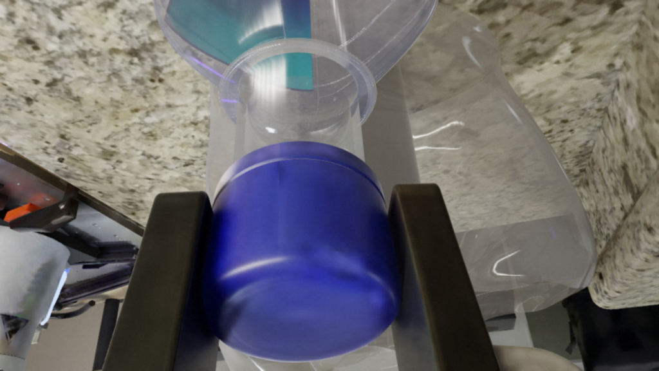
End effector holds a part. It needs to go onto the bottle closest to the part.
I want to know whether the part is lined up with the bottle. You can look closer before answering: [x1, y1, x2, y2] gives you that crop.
[90, 61, 400, 371]
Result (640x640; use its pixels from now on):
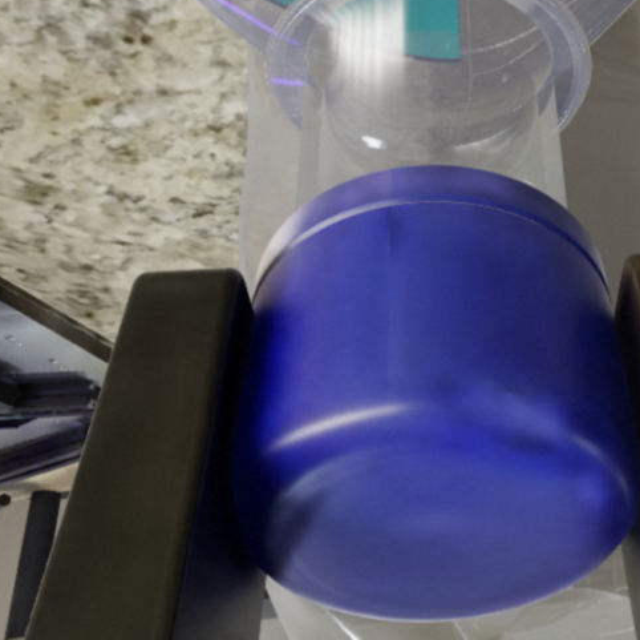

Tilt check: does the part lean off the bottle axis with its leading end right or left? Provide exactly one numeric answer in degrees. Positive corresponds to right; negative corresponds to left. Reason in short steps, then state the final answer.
Leading end at (433, 301)
20 mm back along its center line: (437, 498)
If it were straight, that would be at (436, 530)
The difference has a component of 1.6 px right
At about 13.32 px/mm, that's 1.6 / 13.32 = 0.1 mm
Its tail end leans asin(0.1 / 20) = 0° that way
Answer: 0

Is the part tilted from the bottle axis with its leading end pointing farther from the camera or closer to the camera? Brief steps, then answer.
If it were straight, the part would be seen about 63° from end-on
It's seen about 45° from end-on
Its tail end leans 63 - 45 = 18° closer to the camera, so its leading end points farther from the camera
Answer: Farther

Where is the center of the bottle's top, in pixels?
(432, 242)

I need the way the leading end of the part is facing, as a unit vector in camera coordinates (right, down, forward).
[-0.07, -0.68, 0.73]

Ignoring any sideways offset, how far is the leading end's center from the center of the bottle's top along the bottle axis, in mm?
6.1 mm

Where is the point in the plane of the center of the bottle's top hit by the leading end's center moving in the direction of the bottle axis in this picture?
(432, 243)

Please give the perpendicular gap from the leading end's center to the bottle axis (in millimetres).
0.1
